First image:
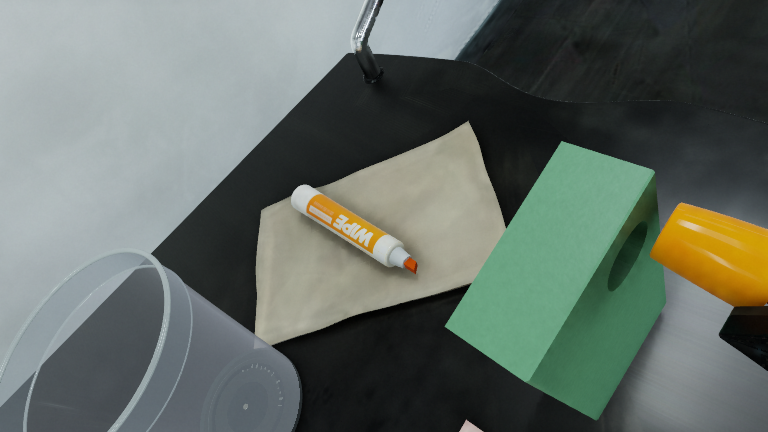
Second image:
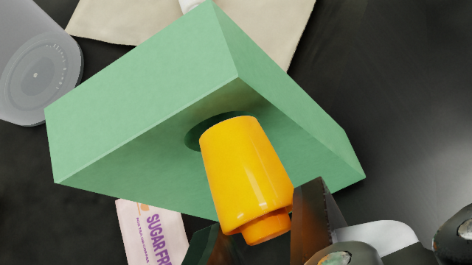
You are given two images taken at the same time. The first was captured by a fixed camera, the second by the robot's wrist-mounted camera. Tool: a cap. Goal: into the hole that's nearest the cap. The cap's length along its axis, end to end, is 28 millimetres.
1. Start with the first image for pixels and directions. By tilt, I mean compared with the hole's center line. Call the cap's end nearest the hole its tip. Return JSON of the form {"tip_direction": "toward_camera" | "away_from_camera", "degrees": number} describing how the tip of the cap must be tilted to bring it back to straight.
{"tip_direction": "away_from_camera", "degrees": 8}
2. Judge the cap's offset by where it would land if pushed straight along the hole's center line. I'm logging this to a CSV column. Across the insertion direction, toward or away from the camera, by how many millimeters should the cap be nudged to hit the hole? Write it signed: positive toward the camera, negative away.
-9.2
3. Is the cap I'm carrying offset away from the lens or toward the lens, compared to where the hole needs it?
It's offset toward the lens.
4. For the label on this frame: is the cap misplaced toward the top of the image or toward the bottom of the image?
Top
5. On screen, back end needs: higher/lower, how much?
Higher, 3°
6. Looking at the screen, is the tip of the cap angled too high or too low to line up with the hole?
Too high
